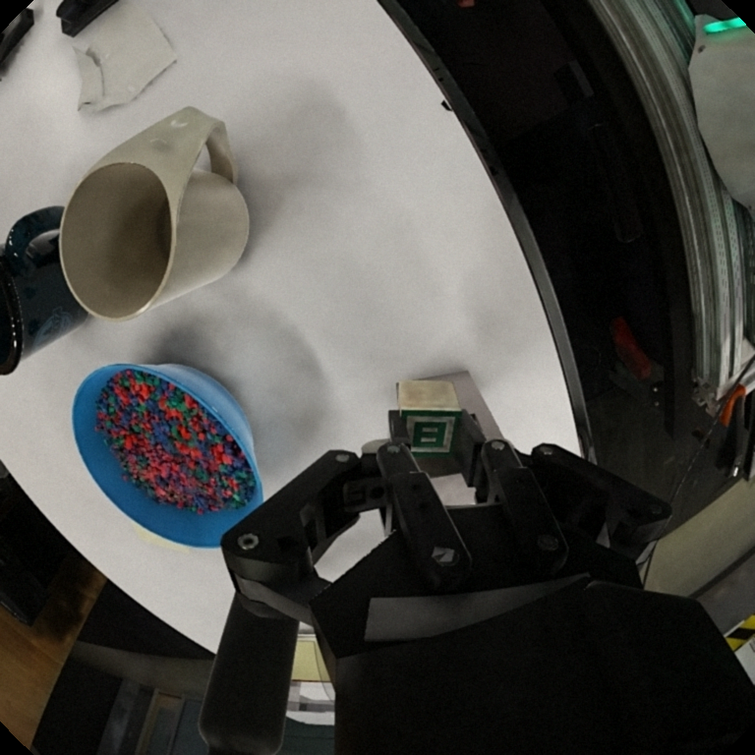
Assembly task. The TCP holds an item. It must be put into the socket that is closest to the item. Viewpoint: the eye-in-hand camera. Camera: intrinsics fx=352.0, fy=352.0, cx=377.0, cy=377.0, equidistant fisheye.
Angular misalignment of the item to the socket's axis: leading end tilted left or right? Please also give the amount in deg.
Left, 13 degrees
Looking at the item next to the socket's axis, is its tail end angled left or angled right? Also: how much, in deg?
Right, 13 degrees
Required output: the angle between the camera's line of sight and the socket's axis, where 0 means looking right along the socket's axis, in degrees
55 degrees
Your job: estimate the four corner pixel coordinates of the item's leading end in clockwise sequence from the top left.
[396, 422], [446, 423], [454, 457], [398, 457]
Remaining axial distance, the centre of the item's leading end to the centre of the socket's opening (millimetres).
6.2 mm
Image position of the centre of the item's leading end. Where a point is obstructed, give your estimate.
[424, 439]
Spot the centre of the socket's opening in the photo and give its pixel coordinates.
[455, 431]
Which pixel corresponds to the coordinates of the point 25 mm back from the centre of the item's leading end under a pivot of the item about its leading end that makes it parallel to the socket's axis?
[417, 398]
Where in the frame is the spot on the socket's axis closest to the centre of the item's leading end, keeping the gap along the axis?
[454, 421]
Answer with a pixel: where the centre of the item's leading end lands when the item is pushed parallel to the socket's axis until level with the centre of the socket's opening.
[425, 448]
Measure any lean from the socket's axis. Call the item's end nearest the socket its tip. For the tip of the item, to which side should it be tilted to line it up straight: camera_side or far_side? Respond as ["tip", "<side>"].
["tip", "camera_side"]
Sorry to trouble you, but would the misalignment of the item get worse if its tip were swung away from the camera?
Yes
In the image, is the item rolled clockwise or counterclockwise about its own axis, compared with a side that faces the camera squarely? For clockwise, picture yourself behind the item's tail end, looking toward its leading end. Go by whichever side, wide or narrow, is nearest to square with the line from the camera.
Counterclockwise
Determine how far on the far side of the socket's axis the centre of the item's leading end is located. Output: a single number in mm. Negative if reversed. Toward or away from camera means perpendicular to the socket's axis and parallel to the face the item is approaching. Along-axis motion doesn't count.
-12.7
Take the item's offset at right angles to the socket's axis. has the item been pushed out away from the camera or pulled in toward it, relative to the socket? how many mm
pulled in toward the camera, 12.7 mm
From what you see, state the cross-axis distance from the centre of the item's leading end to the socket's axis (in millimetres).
21.7 mm
